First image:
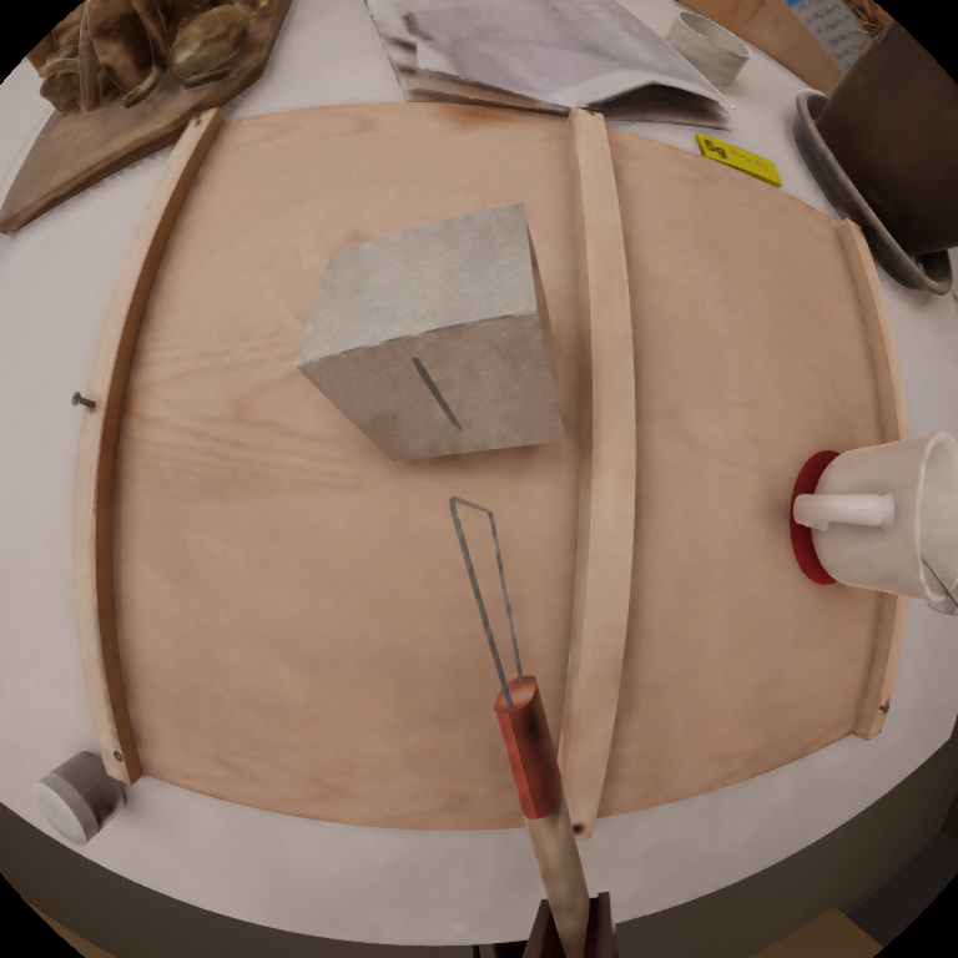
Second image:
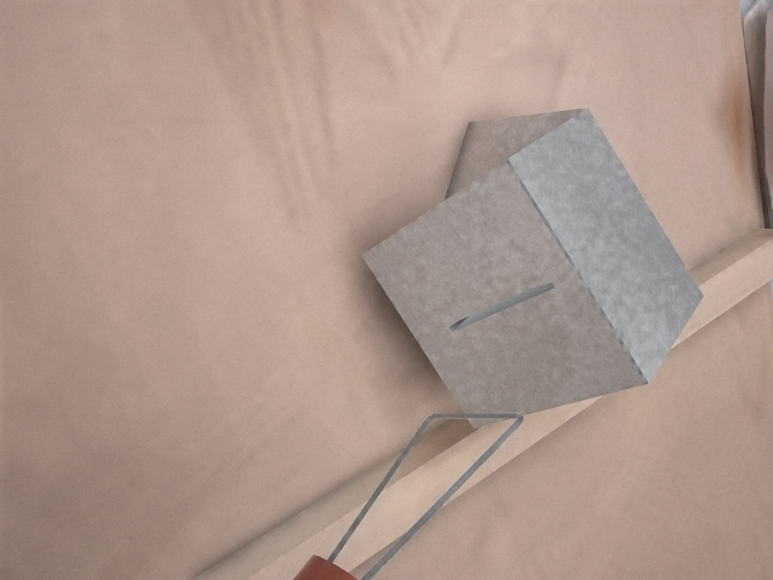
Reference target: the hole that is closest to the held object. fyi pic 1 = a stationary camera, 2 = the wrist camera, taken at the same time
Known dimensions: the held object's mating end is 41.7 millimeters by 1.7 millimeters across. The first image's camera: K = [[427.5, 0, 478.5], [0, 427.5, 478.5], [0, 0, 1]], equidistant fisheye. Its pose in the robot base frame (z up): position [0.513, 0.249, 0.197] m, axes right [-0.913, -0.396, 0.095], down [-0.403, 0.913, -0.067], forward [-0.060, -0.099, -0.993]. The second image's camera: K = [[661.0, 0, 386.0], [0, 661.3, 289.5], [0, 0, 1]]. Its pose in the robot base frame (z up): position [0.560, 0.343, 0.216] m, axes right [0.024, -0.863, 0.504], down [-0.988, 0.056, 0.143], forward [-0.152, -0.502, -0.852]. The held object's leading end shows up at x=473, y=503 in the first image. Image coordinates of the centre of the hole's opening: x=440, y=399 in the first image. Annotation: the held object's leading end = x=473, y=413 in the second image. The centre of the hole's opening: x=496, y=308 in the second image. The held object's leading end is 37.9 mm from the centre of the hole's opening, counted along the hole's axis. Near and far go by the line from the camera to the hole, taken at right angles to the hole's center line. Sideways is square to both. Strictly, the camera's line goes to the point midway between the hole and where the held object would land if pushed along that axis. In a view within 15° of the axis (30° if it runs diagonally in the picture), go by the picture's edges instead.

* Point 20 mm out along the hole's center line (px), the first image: x=437, y=457
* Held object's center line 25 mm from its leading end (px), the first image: x=497, y=602
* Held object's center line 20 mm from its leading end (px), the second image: x=425, y=476
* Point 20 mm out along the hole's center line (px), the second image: x=461, y=341
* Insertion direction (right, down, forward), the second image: [0.60, -0.44, 0.67]
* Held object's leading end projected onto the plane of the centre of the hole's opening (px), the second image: x=542, y=338
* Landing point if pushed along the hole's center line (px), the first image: x=474, y=377

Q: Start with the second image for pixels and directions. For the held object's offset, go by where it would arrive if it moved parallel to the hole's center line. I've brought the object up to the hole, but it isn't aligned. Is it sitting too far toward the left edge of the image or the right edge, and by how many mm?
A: The right edge, 15 mm

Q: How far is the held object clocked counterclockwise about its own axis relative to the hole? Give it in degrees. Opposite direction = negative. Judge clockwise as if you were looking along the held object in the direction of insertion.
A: -1

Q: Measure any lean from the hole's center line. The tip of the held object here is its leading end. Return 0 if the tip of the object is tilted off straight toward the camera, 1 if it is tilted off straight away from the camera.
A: 0

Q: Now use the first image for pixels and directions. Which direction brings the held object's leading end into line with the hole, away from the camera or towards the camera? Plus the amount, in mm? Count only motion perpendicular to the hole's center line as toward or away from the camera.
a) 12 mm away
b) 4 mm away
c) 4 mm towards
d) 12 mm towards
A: a

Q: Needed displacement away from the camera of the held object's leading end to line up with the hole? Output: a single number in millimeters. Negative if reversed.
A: 12
